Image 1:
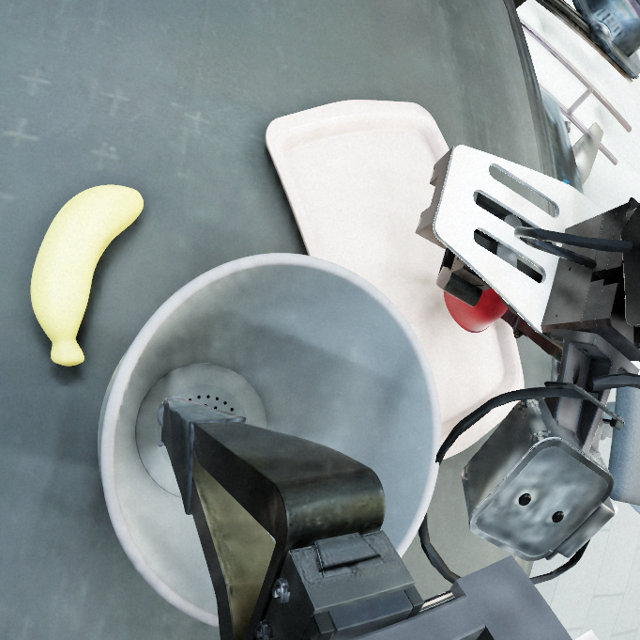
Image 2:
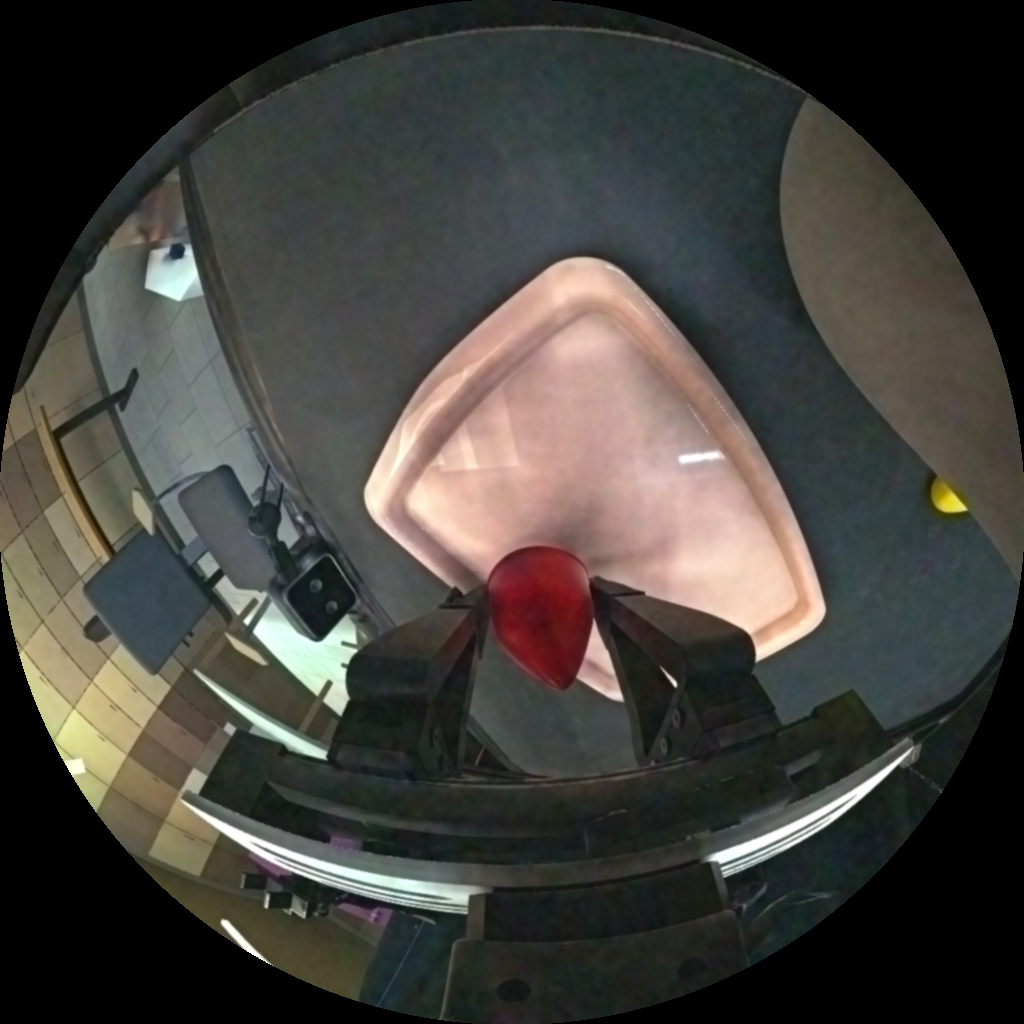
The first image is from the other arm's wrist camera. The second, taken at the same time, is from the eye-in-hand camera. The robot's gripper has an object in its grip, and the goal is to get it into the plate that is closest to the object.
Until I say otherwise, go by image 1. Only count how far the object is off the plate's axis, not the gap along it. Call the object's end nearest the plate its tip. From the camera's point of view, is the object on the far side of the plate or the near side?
The far side
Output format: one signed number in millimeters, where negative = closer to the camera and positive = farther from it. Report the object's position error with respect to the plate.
22.0
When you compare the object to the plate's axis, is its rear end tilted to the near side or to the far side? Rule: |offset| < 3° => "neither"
Near side
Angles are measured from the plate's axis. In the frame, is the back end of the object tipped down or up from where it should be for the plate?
up
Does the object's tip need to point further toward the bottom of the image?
No
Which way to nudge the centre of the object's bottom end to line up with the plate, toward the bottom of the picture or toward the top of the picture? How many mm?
27.3 mm up
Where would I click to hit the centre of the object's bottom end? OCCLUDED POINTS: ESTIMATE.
[469, 298]
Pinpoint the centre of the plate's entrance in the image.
[421, 266]
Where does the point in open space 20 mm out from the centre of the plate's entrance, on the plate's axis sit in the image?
[441, 258]
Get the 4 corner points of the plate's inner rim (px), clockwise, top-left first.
[268, 129], [428, 108], [525, 390], [380, 471]
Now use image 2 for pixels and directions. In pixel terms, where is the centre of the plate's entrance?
[622, 579]
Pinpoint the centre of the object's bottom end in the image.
[539, 583]
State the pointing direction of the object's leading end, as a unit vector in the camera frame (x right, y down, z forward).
[-0.02, -0.55, 0.83]
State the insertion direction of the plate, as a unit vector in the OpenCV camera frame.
[0.23, -0.56, 0.80]
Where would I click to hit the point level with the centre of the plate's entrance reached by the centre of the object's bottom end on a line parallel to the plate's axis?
[544, 564]
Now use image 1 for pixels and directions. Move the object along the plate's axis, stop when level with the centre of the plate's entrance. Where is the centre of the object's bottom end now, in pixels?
[456, 301]
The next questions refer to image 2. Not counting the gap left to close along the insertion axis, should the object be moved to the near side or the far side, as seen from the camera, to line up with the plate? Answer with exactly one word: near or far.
far
